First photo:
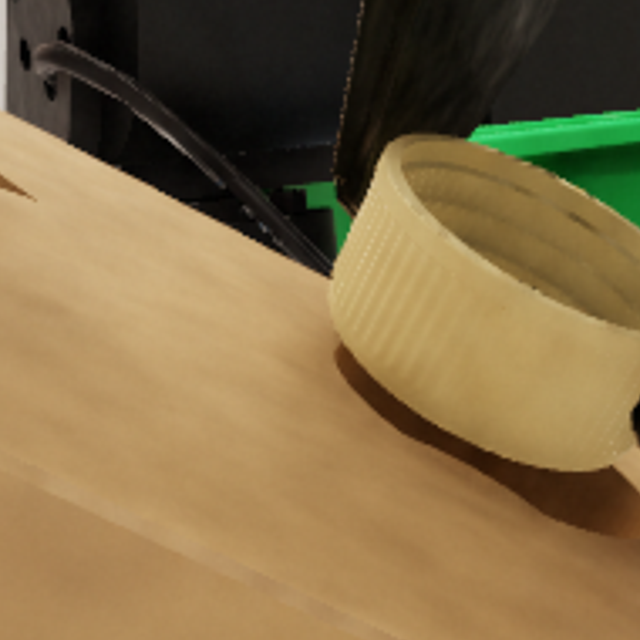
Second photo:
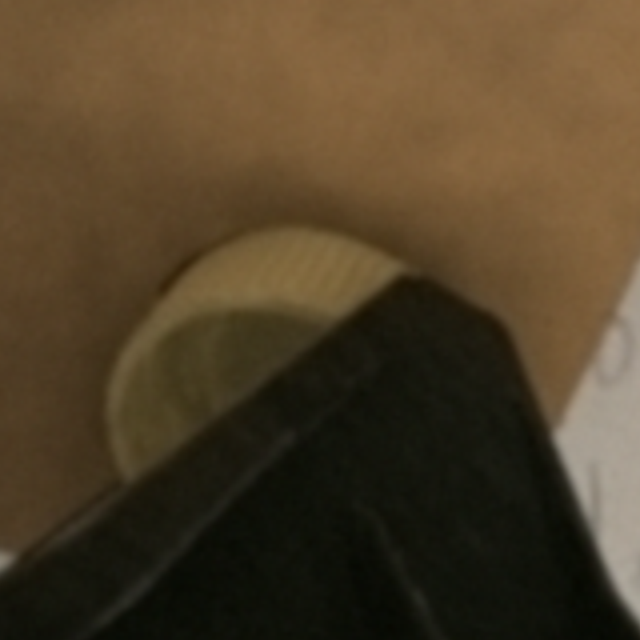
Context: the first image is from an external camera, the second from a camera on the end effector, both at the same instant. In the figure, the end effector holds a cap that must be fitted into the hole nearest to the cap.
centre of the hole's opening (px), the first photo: [498, 435]
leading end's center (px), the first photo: [478, 371]
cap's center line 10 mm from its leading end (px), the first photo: [533, 271]
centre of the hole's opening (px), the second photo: [306, 369]
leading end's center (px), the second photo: [319, 365]
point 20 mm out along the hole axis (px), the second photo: [274, 516]
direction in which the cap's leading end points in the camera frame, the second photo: [0.28, -0.44, 0.85]
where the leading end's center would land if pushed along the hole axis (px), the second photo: [325, 339]
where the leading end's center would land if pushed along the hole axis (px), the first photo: [456, 412]

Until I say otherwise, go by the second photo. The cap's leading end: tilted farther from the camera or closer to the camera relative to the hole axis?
farther

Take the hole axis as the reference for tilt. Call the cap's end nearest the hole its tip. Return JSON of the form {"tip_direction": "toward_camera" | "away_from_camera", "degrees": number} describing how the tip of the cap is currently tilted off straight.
{"tip_direction": "away_from_camera", "degrees": 2.5}

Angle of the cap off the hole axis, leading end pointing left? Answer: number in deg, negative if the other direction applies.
-9.7

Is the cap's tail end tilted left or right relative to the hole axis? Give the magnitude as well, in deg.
left, 9.7°

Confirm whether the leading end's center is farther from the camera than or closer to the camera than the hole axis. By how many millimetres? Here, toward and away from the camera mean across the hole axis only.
closer, 4.1 mm

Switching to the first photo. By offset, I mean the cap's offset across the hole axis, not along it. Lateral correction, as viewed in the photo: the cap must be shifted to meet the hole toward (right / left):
Right

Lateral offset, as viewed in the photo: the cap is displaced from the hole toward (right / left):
Left
